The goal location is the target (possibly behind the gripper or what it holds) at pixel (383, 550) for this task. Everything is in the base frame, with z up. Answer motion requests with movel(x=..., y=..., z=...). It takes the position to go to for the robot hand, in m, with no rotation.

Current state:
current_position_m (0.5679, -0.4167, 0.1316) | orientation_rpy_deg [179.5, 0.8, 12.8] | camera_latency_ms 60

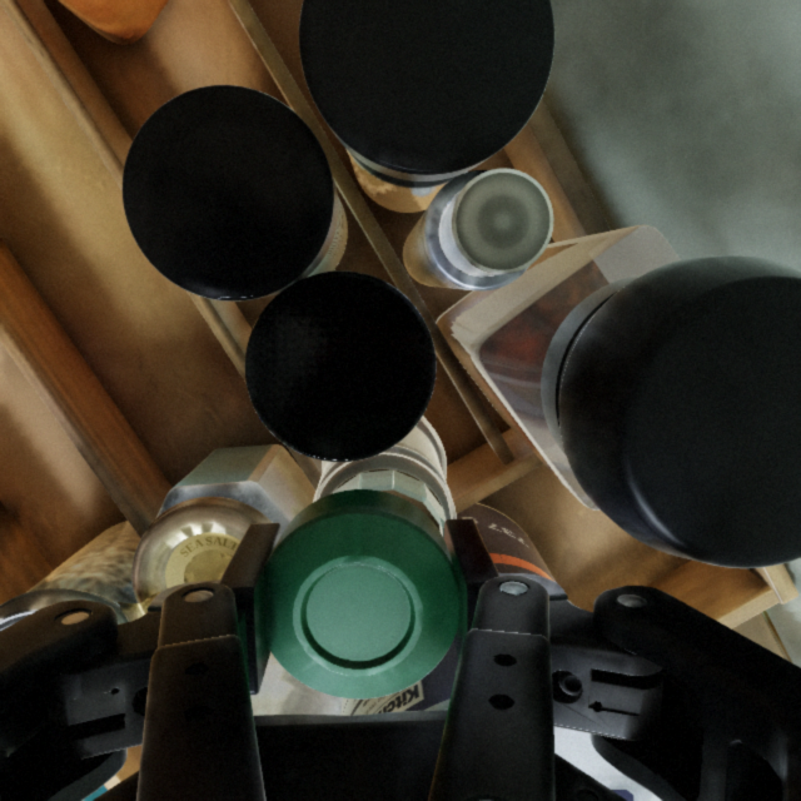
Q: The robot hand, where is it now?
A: (0.5679, -0.4167, 0.1316)
